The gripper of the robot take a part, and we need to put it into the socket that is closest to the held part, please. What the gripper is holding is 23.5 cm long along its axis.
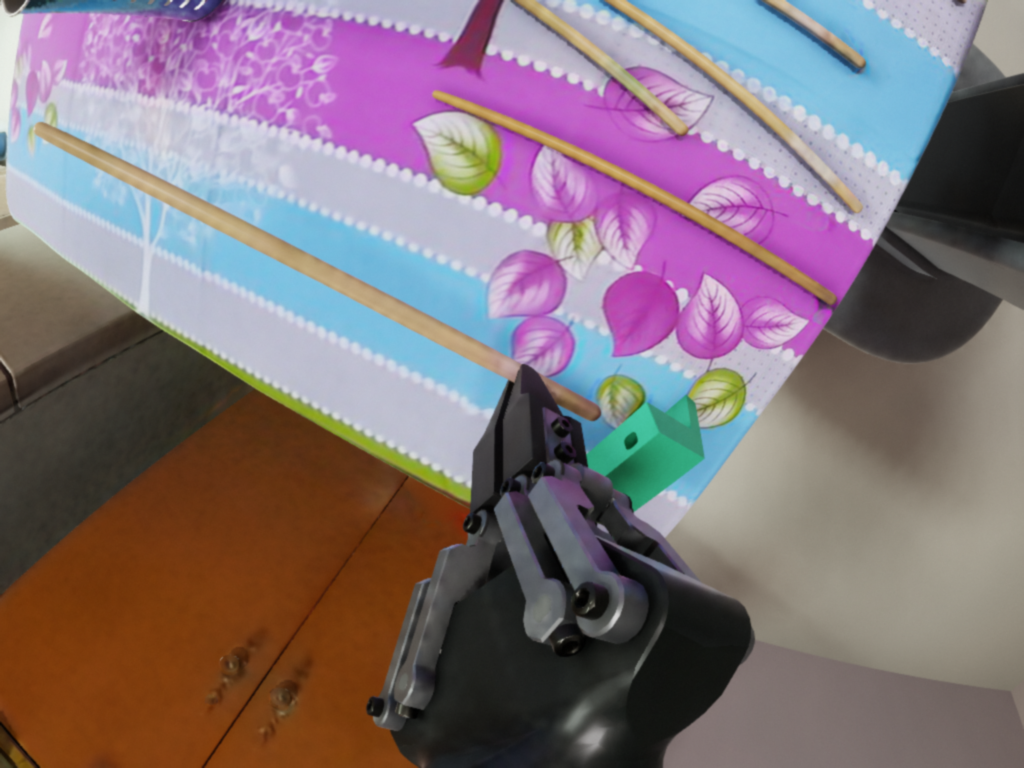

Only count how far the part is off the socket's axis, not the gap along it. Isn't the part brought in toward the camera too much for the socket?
Yes
